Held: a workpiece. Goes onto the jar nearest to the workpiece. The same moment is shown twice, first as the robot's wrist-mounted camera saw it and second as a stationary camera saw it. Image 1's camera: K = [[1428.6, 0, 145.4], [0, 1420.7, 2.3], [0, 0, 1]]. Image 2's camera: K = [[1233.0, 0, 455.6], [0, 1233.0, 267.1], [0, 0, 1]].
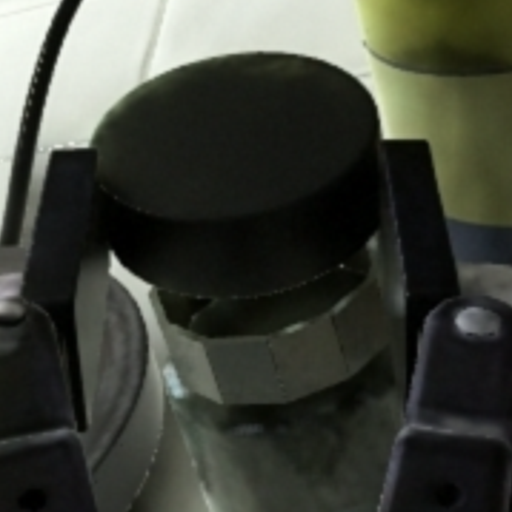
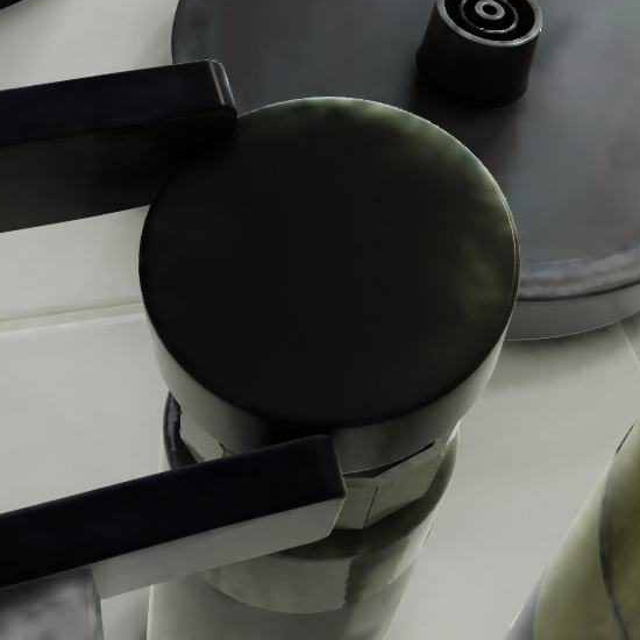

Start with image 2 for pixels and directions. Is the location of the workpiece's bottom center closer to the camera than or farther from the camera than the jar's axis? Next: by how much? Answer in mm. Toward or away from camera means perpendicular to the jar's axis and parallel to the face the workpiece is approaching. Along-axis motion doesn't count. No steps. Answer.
Closer, 1.1 mm
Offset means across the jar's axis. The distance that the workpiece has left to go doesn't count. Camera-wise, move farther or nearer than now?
Farther
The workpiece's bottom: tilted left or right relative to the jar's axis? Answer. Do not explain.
Right
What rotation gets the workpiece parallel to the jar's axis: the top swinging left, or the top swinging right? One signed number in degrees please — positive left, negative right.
-4.6
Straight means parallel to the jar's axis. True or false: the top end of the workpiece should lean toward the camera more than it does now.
False
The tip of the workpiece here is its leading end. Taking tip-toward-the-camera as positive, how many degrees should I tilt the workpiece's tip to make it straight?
8.4 degrees
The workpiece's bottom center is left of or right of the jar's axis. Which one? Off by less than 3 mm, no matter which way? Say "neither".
neither
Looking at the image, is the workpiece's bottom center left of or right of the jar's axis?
Left
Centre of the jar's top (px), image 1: (266, 268)
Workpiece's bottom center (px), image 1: (245, 204)
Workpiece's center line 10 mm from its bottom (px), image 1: (233, 152)
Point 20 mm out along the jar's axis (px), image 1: (232, 159)
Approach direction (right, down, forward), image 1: [0.29, 0.90, 0.33]
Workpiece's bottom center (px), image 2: (329, 307)
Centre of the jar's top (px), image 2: (329, 362)
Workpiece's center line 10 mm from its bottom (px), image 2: (332, 265)
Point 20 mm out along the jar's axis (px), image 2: (351, 269)
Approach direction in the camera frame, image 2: [-0.21, 0.62, 0.76]
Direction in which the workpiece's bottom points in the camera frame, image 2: [-0.11, 0.52, 0.85]
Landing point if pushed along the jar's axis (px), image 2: (316, 366)
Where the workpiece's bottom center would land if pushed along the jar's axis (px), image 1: (268, 274)
